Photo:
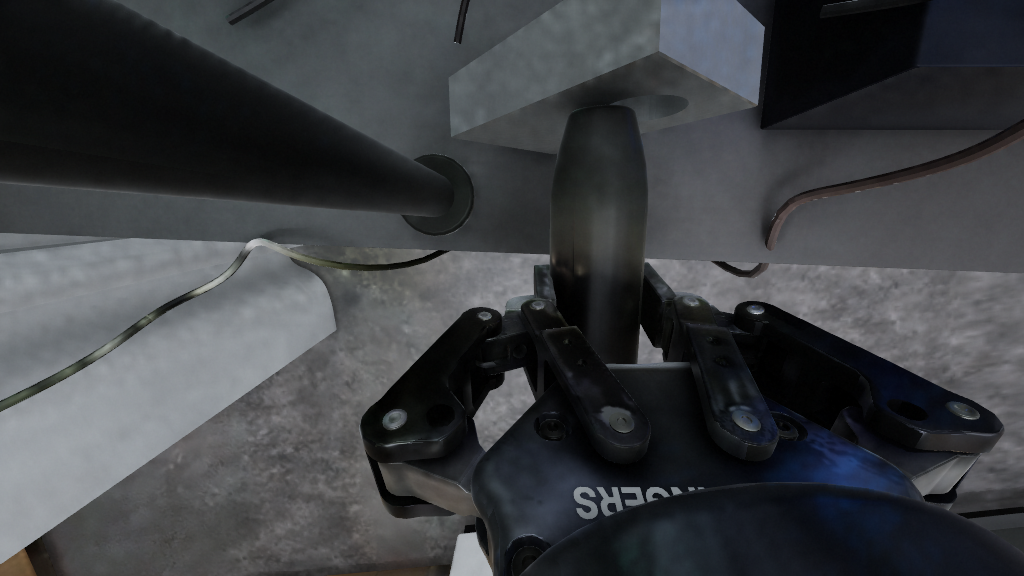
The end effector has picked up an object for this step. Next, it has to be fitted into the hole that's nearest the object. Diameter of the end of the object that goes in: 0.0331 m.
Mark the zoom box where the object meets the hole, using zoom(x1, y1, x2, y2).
zoom(340, 0, 780, 440)
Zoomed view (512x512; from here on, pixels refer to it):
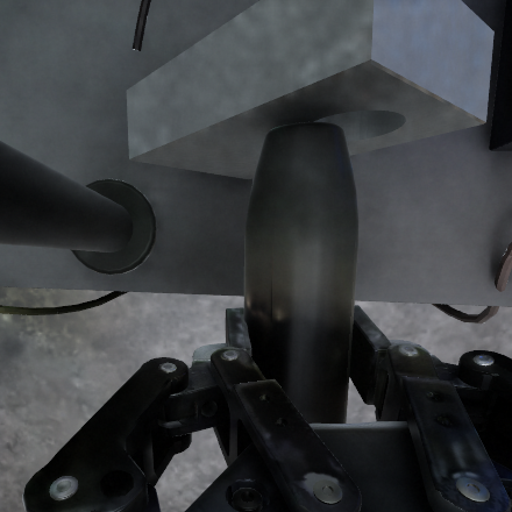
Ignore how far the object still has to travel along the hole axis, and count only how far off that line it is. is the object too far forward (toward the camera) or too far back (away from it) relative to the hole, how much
too far forward, 15 mm
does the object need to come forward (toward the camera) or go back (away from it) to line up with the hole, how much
back, 15 mm
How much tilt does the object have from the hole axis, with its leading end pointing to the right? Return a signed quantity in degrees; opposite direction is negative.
1
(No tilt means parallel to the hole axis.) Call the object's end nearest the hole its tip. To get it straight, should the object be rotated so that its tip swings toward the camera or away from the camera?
Away from the camera
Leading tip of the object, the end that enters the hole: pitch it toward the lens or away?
Away
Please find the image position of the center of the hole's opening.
(352, 127)
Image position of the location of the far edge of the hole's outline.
(349, 141)
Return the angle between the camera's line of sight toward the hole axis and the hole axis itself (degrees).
74
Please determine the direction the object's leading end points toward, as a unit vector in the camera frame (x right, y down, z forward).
[-0.02, -0.97, -0.26]
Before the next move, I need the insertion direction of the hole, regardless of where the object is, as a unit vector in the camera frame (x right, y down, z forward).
[-0.02, -0.99, -0.16]
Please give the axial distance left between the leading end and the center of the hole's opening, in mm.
3
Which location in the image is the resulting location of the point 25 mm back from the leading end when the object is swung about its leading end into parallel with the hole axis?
(302, 207)
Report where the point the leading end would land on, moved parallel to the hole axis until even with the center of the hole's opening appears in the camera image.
(304, 118)
